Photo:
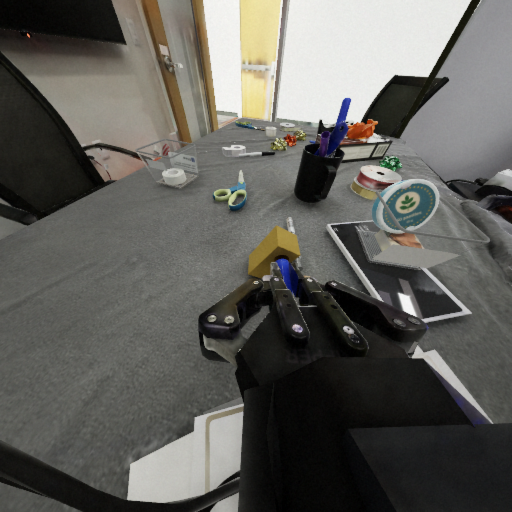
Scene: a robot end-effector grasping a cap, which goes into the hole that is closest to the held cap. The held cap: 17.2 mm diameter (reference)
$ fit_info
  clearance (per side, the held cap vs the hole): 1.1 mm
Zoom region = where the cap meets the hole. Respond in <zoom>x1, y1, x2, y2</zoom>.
<zoom>230, 220, 330, 320</zoom>
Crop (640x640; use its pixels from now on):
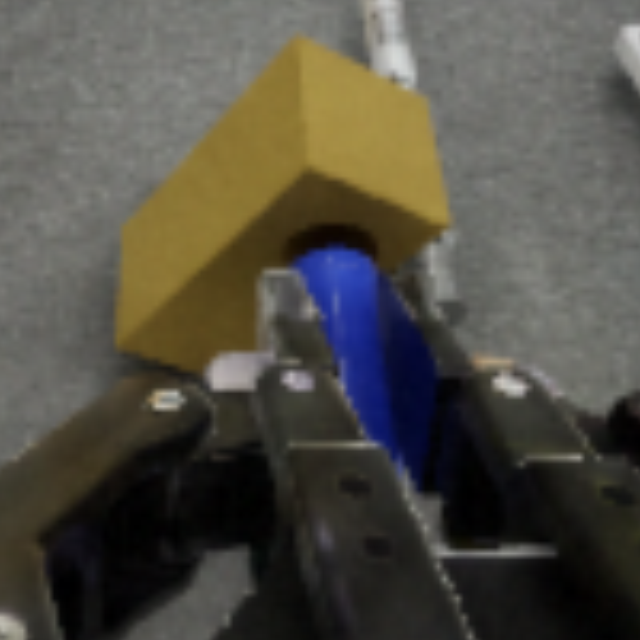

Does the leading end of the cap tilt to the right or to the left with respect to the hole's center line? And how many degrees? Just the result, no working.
Left, 1°

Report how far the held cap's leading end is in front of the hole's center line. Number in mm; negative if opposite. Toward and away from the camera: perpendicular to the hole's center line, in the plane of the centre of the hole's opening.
1.9
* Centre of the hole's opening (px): [329, 253]
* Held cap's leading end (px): [330, 272]
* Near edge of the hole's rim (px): [326, 223]
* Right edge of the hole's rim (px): [378, 249]
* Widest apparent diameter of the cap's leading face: 90 px
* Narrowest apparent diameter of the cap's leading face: 52 px
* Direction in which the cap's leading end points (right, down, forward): [0.01, -0.78, 0.63]
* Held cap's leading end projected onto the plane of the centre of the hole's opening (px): [328, 248]
